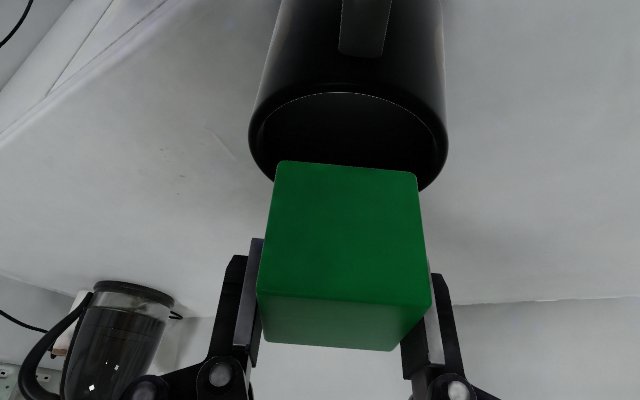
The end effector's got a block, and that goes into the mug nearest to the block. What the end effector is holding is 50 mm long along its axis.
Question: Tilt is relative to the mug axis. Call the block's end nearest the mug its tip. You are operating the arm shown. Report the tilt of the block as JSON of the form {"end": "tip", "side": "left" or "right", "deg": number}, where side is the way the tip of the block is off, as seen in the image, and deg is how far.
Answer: {"end": "tip", "side": "left", "deg": 3.4}

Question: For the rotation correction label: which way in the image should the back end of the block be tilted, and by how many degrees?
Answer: Left, 3.4°

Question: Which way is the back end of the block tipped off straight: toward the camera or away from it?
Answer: The back end is tipped toward the camera.

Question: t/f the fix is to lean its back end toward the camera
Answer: false
